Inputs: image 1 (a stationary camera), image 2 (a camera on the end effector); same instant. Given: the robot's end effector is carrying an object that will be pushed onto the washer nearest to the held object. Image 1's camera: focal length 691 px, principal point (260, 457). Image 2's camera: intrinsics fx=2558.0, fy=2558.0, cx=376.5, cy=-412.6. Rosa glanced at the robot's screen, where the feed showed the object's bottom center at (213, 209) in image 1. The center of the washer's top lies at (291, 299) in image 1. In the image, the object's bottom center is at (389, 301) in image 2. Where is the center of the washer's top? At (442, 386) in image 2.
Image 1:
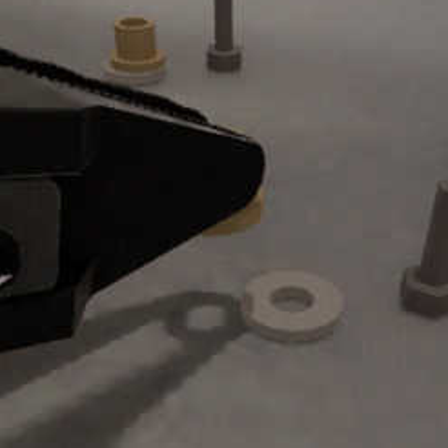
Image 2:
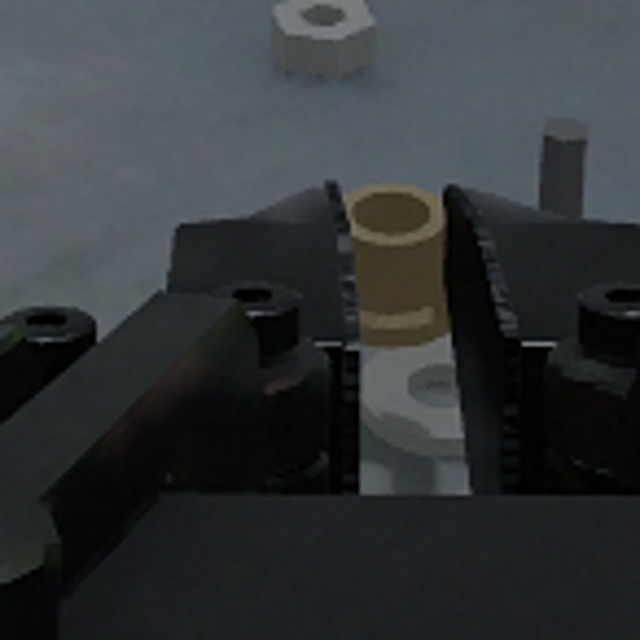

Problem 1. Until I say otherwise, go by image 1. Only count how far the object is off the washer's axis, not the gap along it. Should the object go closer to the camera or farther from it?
Farther
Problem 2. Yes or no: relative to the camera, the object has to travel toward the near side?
No
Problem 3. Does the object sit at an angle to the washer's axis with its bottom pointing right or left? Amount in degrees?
1° right
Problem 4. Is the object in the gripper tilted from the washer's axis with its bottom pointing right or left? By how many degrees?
1° right
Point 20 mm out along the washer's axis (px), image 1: (299, 172)
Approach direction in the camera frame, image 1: [-0.02, 0.67, 0.74]
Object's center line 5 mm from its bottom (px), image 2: (390, 252)
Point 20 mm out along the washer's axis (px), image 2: (450, 200)
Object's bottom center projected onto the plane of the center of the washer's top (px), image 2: (383, 454)
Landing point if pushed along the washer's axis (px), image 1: (216, 308)
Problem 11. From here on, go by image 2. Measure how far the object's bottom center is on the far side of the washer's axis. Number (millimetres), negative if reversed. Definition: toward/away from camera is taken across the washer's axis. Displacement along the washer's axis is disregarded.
-11
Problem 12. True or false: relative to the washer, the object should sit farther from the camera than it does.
True
